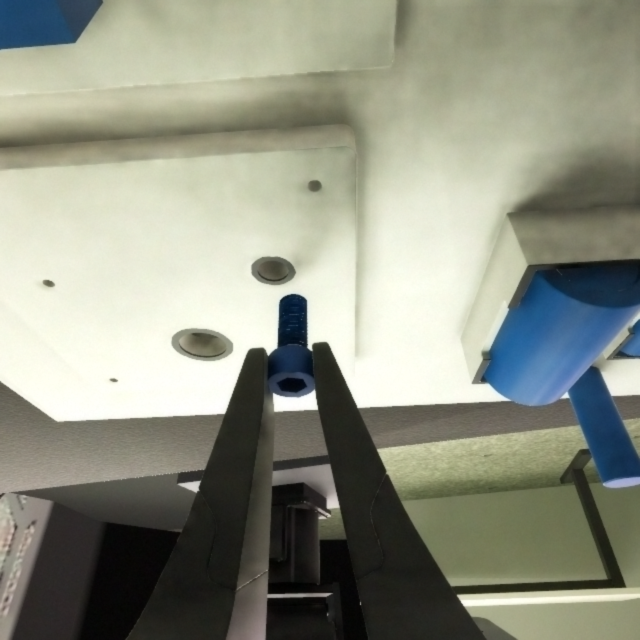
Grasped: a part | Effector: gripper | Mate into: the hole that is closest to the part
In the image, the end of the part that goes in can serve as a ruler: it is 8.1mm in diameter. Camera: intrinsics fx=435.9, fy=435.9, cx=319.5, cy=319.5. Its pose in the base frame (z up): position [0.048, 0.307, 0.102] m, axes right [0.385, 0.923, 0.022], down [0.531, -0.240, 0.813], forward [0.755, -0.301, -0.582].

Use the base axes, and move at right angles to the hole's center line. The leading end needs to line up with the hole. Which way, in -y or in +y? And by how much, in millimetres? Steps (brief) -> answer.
Move right ≈ -6.2 mm, along [0.47, 0.88, 0.00]
Move away from the camera ≈ -3.3 mm, along [0.88, -0.47, 0.00]
y: -6.2 × 0.88 + -3.3 × -0.47 = -3.9 mm
Answer: -y, 3.9 mm
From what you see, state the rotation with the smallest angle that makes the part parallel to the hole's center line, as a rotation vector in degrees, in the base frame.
[2, 4, 0]
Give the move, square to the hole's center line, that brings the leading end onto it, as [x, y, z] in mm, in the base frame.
[-5.8, -3.9, 0.0]
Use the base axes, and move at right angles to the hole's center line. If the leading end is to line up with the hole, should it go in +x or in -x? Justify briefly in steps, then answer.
Move right ≈ -6.2 mm, along [0.47, 0.88, 0.00]
Move away from the camera ≈ -3.3 mm, along [0.88, -0.47, 0.00]
x: -6.2 × 0.47 + -3.3 × 0.88 = -5.8 mm
Answer: -x
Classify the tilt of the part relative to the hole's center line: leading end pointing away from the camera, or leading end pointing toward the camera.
Away
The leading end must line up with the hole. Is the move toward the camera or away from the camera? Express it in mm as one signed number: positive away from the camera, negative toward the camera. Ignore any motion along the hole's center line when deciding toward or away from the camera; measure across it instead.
-3.3
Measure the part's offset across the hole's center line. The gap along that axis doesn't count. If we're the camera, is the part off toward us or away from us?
away from us
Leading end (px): (293, 302)
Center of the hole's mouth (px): (273, 271)
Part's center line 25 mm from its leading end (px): (292, 375)
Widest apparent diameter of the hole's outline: 31 px
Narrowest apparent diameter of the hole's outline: 21 px
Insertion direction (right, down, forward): [-0.02, -0.81, 0.58]
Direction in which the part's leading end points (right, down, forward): [-0.03, -0.76, 0.65]
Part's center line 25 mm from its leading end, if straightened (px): (291, 379)
